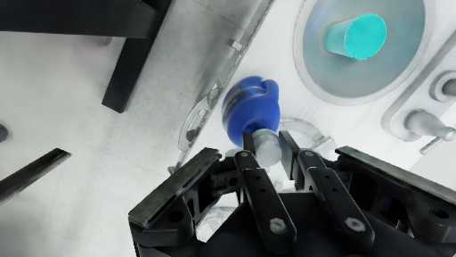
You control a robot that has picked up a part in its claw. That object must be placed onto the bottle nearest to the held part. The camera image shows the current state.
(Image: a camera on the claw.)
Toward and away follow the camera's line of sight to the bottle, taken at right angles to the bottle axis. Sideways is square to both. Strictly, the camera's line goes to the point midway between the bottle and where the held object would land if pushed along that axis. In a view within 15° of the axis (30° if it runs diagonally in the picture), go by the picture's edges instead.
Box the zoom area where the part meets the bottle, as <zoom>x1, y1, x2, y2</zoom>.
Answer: <zoom>210, 100, 310, 200</zoom>
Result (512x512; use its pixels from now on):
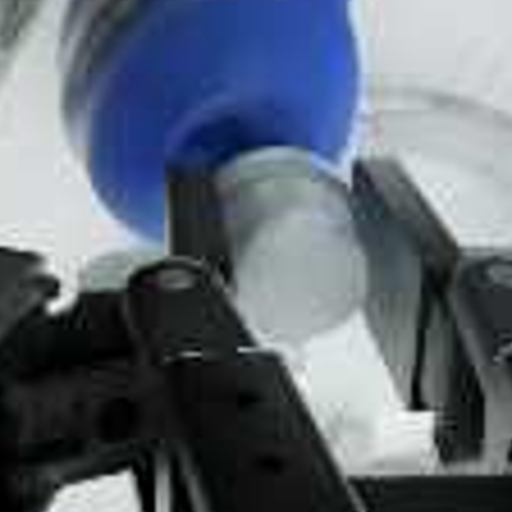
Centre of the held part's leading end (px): (275, 218)
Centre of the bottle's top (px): (239, 185)
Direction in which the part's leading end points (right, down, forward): [0.00, -0.31, 0.95]
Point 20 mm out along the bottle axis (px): (260, 241)
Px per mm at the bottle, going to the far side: 5.6
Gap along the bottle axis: 4.1 mm
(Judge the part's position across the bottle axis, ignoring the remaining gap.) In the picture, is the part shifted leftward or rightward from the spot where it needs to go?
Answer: It's shifted rightward.
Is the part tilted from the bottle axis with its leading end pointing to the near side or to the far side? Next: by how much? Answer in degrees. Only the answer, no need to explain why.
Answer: Far side, 4°
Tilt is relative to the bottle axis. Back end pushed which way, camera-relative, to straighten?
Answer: Away from the camera.
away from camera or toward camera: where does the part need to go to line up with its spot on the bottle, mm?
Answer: toward camera, 5.6 mm
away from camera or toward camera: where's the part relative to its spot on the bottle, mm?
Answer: away from camera, 5.6 mm
